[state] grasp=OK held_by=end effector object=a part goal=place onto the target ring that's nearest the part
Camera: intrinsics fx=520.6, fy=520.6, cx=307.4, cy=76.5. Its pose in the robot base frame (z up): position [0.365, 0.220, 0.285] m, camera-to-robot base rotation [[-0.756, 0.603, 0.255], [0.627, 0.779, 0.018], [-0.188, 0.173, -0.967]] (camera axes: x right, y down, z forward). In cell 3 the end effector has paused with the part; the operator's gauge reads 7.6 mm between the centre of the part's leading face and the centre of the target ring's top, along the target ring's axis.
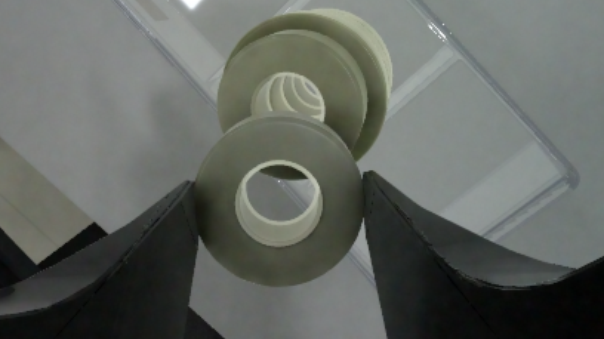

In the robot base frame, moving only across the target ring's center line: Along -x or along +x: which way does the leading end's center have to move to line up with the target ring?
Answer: -x
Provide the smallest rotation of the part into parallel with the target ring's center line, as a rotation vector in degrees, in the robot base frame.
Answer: [2, 14, 0]
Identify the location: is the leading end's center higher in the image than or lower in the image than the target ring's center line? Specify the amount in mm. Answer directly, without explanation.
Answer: Lower, 22 mm
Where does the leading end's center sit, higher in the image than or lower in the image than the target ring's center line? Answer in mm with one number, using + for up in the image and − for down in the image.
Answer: -22
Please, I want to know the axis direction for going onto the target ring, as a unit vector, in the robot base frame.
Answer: [0.00, 0.00, -1.00]
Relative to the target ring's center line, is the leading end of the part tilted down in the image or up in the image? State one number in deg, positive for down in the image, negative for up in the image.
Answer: +7.6
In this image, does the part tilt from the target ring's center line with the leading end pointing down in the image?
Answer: Yes
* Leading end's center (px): (280, 186)
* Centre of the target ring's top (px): (287, 109)
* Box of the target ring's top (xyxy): [216, 34, 362, 181]
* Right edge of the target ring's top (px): (363, 113)
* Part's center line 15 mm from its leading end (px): (279, 200)
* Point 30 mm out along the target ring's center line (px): (260, 137)
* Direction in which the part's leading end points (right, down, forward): [-0.02, -0.04, 1.00]
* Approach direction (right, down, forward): [0.19, -0.17, 0.97]
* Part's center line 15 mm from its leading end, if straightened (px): (267, 207)
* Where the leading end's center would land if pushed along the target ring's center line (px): (286, 177)
